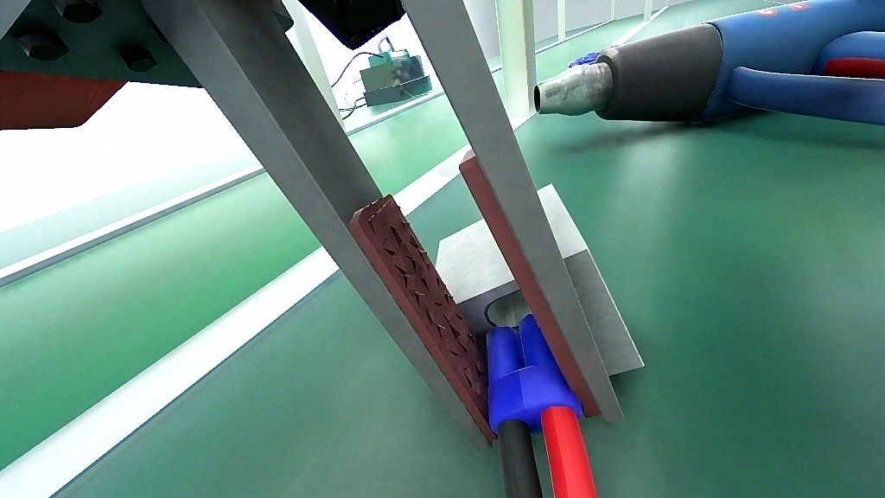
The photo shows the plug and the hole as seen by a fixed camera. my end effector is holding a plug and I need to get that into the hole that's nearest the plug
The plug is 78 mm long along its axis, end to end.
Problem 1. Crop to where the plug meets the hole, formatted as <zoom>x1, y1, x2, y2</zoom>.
<zoom>300, 188, 610, 498</zoom>
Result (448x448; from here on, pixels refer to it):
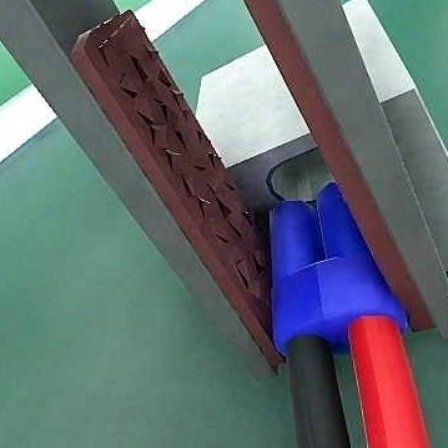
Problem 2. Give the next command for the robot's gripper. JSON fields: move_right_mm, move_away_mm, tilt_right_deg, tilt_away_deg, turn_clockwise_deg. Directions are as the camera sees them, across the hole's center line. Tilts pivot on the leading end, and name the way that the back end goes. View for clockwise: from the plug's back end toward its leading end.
{"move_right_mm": 2.6, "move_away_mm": -6.6, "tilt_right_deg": -1, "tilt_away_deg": 3, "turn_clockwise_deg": 0}
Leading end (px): [316, 206]
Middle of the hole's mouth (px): [325, 171]
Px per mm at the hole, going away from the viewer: 4.3
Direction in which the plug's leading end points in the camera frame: [0.08, -0.50, 0.86]
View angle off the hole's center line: 43.8 deg
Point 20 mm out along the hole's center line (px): [346, 274]
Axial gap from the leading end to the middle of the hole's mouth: 0.1 cm
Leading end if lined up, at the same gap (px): [326, 177]
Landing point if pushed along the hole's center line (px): [315, 200]
